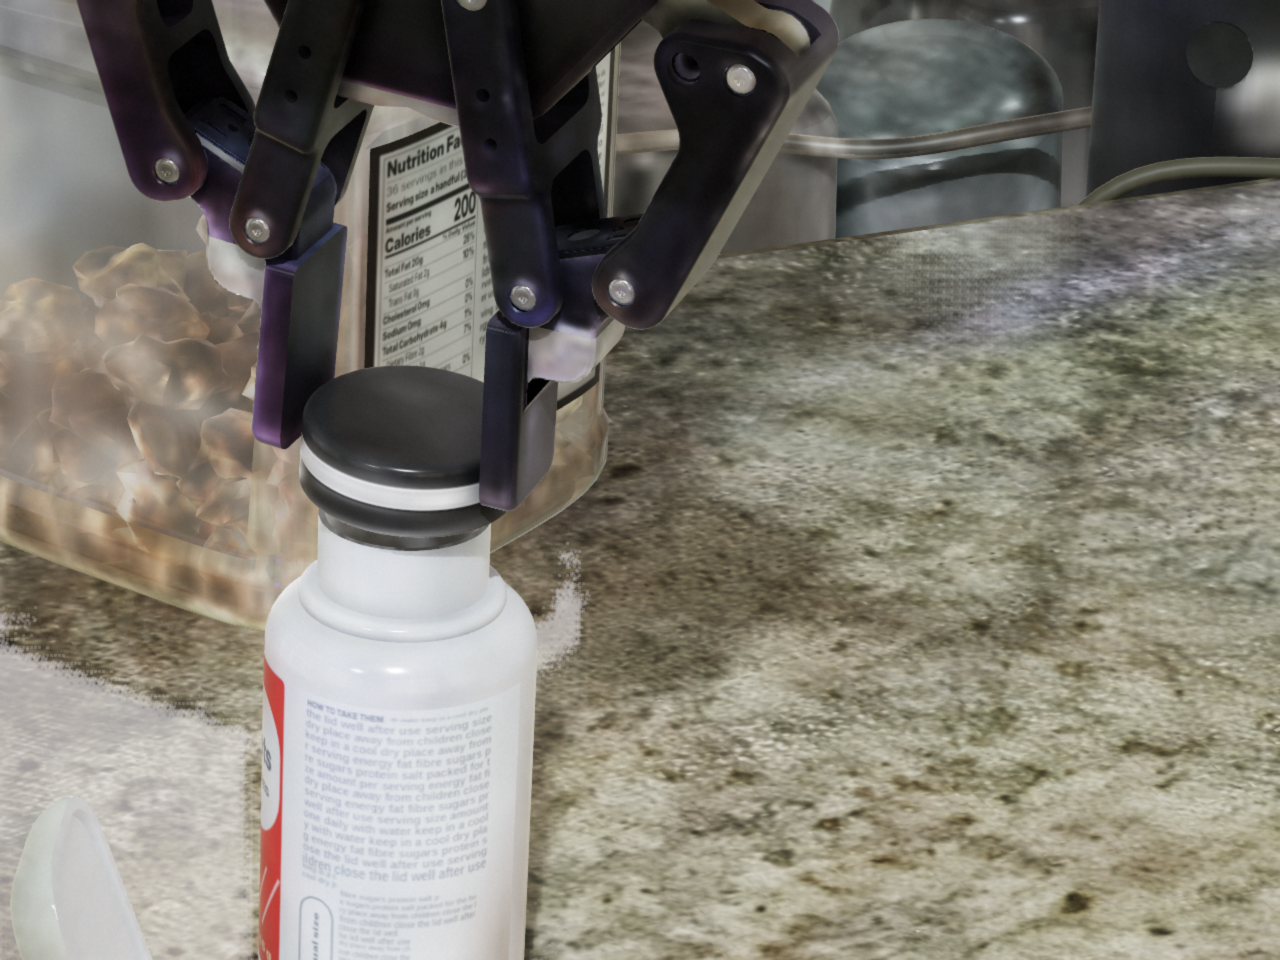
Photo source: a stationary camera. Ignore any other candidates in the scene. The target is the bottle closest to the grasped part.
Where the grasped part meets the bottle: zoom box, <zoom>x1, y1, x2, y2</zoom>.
<zoom>230, 290, 580, 640</zoom>
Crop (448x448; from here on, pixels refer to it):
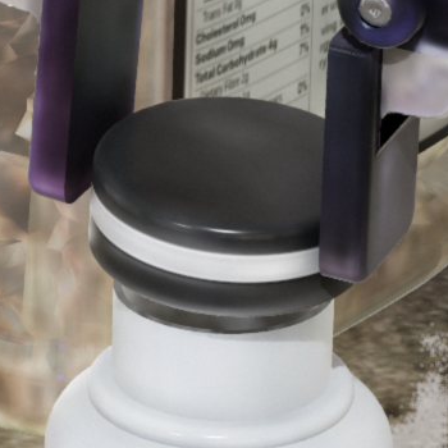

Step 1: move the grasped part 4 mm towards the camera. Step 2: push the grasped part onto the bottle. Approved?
No. That move goes the wrong way. Swing the grasped part's back end 2.3° left and 4.7° away from the camera, pivoting on its bottom. Move the grasped part 4 mm away from the camera. Then slide it straight on.

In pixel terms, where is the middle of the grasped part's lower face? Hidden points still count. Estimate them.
[229, 247]

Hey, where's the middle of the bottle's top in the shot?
[224, 286]

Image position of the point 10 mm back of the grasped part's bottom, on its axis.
[233, 186]

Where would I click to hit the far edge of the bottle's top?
[226, 239]

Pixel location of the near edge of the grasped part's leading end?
[226, 318]

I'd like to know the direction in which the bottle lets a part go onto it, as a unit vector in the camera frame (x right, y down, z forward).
[-0.05, 0.91, 0.42]

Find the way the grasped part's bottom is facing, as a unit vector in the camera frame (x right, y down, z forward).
[-0.09, 0.87, 0.49]

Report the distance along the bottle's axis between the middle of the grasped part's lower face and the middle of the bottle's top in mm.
8 mm

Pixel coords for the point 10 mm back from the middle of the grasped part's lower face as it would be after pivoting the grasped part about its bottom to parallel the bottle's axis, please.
[231, 183]

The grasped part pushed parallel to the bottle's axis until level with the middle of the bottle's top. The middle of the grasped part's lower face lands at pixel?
[227, 299]
